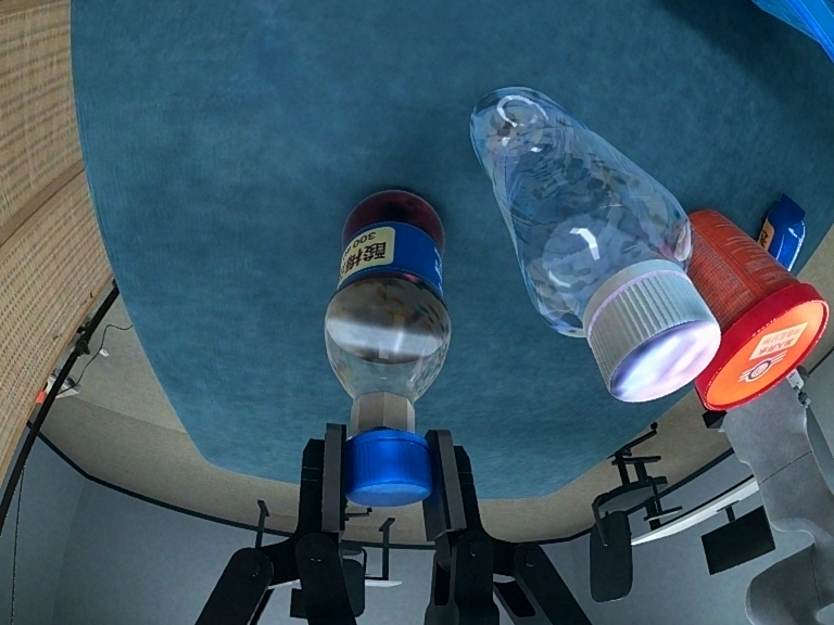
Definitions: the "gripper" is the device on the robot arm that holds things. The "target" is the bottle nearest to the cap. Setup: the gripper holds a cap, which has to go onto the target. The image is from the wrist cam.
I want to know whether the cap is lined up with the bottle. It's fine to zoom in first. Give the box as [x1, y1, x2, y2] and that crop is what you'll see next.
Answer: [330, 360, 500, 530]
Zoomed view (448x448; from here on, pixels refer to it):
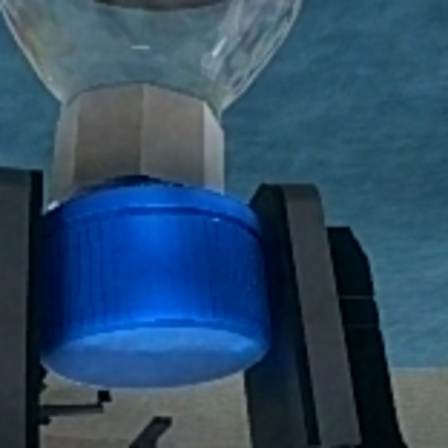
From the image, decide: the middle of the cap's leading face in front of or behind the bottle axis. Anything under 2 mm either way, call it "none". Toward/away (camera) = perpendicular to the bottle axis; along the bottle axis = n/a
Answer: In front
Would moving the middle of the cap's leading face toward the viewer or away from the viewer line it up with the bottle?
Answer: Away
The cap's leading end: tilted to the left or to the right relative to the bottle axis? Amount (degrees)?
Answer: Left, 5 degrees
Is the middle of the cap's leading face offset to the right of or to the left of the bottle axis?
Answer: Right
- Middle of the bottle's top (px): [135, 214]
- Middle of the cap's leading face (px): [145, 235]
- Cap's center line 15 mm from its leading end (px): [153, 340]
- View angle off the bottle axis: 65 degrees
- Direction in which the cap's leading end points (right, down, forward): [-0.10, -0.70, 0.71]
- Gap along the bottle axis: 7 mm
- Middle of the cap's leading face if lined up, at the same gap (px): [133, 257]
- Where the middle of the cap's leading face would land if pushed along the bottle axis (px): [147, 190]
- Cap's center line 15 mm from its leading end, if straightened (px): [142, 340]
